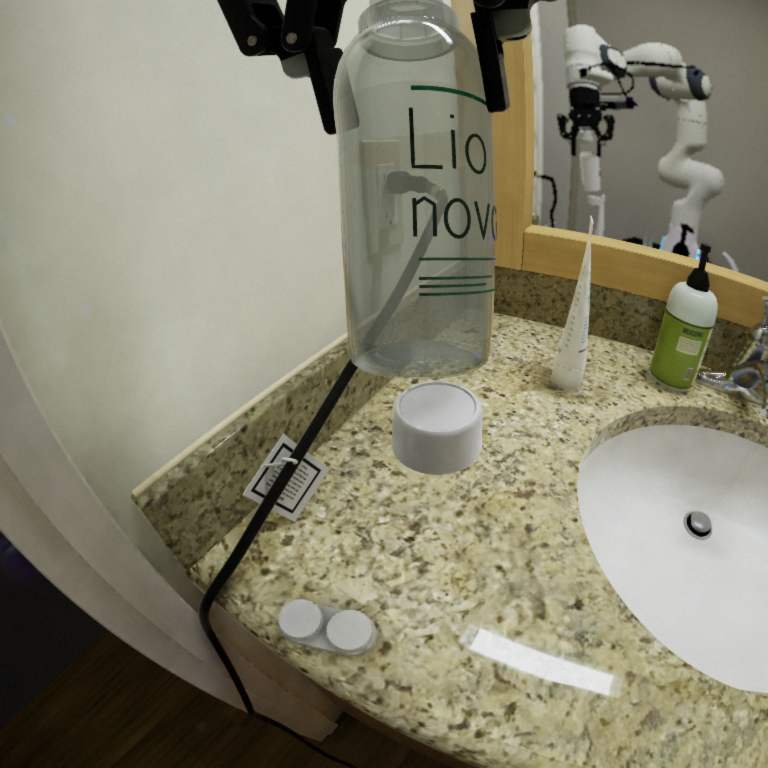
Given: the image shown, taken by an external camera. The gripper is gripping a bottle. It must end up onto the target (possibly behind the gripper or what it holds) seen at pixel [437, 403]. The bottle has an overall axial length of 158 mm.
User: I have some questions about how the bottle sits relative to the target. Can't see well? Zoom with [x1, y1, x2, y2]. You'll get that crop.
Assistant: [280, 70, 720, 510]
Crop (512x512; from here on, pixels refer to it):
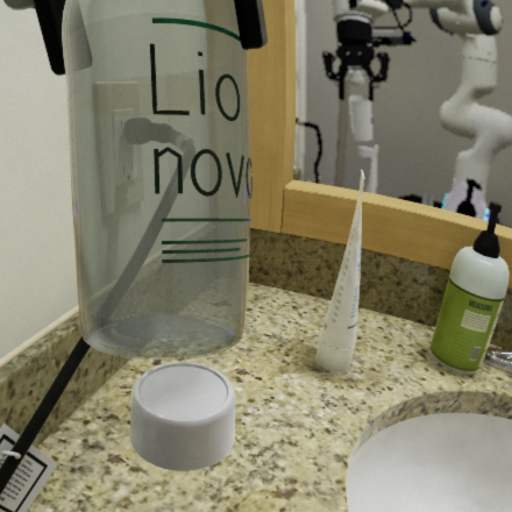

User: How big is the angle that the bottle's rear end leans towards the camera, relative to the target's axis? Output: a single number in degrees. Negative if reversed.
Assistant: -15

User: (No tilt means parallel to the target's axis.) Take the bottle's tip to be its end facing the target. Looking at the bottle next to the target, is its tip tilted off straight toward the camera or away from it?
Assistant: Its tip is tilted off toward the camera.

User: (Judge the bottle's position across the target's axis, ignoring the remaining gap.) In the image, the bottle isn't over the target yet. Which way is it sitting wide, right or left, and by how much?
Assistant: Left, 7.0 mm

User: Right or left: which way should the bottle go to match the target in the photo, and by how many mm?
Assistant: Right, 7.0 mm

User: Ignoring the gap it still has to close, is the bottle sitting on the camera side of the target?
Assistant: No
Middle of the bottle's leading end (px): (162, 336)
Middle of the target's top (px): (183, 388)
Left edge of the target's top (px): (132, 388)
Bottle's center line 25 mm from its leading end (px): (161, 263)
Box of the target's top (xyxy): [132, 360, 234, 422]
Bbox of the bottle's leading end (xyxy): [83, 318, 242, 362]
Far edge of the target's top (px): (182, 360)
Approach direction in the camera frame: [0.06, 0.83, 0.56]
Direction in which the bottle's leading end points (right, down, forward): [0.03, 0.94, 0.33]
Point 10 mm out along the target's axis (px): (184, 362)
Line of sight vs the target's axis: 53°
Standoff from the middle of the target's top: 9.4 mm
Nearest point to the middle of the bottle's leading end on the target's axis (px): (184, 364)
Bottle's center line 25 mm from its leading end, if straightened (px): (161, 268)
